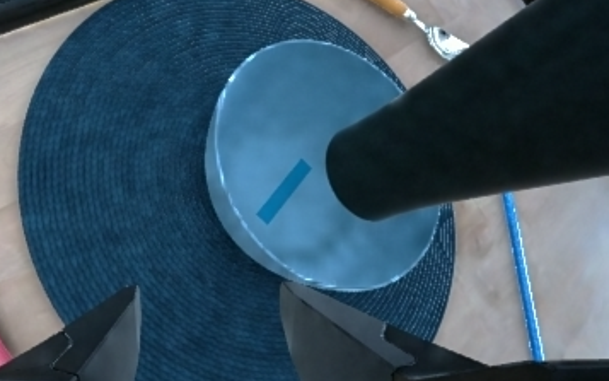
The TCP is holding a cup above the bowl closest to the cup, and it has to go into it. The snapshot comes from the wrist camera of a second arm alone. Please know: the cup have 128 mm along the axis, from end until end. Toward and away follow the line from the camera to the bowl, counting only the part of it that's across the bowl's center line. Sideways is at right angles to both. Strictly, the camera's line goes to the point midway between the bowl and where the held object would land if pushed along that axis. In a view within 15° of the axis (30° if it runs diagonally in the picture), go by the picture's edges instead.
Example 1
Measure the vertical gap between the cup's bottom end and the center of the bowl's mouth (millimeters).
4.6 mm
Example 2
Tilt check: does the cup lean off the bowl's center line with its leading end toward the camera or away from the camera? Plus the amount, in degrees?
toward, 7°
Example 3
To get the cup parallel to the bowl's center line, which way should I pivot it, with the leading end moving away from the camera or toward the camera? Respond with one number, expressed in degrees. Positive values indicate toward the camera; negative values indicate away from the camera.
-7
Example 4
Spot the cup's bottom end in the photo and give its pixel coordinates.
(360, 175)
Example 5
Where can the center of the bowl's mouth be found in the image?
(337, 156)
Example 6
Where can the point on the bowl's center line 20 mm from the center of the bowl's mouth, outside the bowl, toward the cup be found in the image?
(360, 143)
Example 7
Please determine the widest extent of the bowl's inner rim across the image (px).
262 px
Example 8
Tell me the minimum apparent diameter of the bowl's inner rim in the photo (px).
202 px
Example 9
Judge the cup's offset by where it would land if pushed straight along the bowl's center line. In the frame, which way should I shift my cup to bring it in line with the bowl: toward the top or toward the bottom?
top
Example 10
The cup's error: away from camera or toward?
Away from the camera.
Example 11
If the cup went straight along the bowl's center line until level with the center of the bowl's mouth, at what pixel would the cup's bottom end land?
(354, 177)
